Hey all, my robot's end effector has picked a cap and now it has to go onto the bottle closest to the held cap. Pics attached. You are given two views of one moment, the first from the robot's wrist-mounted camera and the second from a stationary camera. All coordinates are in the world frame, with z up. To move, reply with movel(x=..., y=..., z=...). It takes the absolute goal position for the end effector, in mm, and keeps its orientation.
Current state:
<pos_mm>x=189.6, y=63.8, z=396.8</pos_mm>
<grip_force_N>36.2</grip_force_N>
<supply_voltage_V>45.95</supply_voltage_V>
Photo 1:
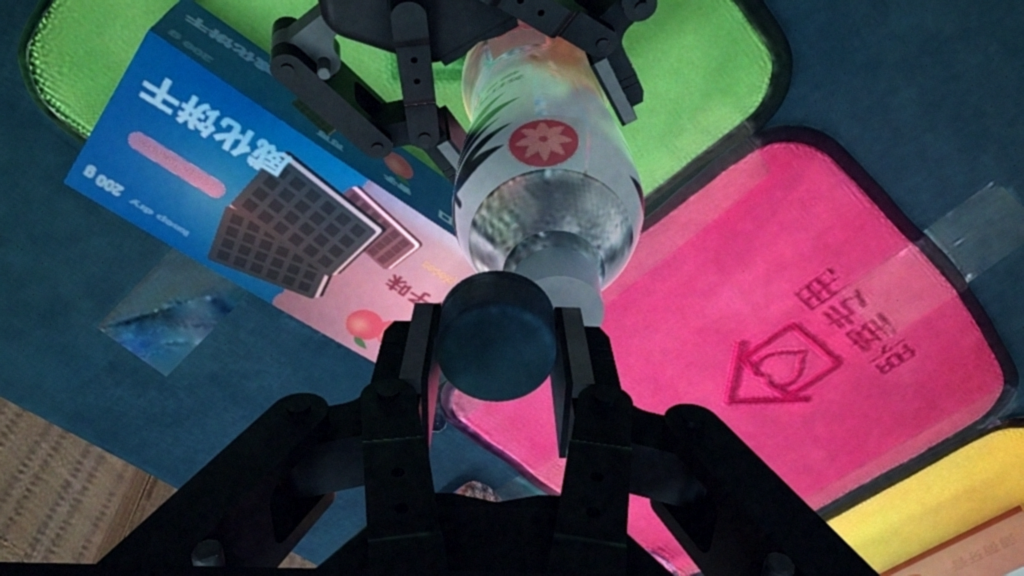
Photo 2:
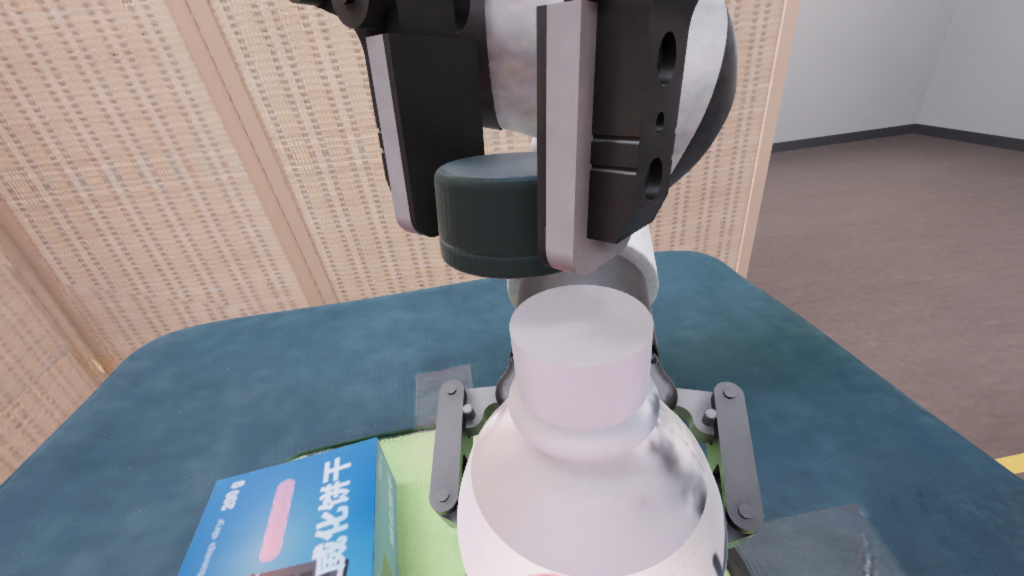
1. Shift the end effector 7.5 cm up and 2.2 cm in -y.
movel(x=189.6, y=41.8, z=471.8)

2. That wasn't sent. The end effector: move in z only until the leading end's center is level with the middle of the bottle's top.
movel(x=189.6, y=63.8, z=387.5)
